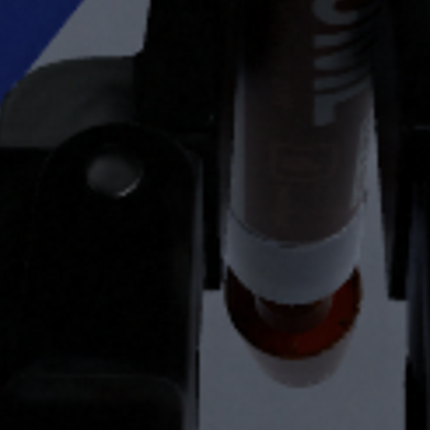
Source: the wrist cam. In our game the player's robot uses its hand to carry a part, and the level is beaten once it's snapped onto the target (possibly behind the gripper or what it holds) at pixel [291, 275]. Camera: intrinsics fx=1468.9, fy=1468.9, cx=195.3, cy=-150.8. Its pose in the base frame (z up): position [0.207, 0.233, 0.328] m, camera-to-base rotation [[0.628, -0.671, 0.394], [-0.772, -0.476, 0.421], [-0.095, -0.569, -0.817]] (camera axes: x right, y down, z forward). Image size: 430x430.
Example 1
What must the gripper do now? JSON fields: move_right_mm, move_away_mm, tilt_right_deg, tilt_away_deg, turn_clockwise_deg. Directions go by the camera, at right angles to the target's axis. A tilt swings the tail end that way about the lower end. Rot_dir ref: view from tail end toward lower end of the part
{"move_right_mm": -0.6, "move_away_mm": -2.7, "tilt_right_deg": -5, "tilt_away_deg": -5, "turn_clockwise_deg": 0}
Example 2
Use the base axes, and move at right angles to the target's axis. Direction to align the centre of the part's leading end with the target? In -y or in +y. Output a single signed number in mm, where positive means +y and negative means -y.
-1.4
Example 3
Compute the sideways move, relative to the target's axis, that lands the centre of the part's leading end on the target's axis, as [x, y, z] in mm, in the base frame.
[-2.3, -1.4, 0.0]
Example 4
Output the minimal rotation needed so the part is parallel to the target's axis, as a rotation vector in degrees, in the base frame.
[0, -7, 0]
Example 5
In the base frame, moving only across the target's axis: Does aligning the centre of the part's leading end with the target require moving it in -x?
Yes
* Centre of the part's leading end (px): [291, 240]
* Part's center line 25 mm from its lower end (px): [297, 146]
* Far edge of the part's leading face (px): [283, 178]
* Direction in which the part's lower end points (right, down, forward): [0.02, 0.65, 0.76]
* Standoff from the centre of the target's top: 6.1 mm
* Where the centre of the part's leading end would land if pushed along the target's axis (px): [293, 256]
